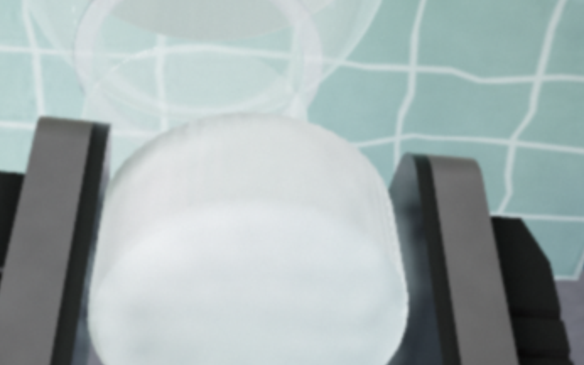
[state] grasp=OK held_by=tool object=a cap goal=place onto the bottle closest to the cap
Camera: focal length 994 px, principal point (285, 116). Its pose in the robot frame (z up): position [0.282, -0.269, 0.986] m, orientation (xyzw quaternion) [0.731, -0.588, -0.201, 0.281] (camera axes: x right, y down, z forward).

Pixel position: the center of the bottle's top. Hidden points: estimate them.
(195, 136)
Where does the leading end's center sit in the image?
(246, 229)
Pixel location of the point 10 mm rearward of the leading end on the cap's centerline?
(248, 300)
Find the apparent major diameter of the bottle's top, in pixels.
228
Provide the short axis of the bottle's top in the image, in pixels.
171
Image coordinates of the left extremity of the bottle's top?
(79, 133)
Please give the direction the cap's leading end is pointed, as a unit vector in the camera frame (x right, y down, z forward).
[-0.05, -0.59, 0.81]
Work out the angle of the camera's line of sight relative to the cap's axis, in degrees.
43
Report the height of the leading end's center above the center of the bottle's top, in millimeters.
15
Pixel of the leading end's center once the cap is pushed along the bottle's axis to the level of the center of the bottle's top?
(245, 134)
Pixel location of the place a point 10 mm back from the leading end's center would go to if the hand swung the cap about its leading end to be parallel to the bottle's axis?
(246, 305)
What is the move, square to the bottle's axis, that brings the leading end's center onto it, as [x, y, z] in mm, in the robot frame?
[-1.4, 5.6, 0.0]
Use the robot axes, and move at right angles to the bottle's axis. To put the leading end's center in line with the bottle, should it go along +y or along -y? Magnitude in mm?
6 mm +y
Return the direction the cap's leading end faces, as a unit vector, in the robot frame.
[-0.07, 0.00, -1.00]
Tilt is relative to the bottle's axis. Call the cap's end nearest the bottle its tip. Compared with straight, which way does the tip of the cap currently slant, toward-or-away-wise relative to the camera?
Away from the camera
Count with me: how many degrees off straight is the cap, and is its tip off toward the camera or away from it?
4 degrees, away from the camera.
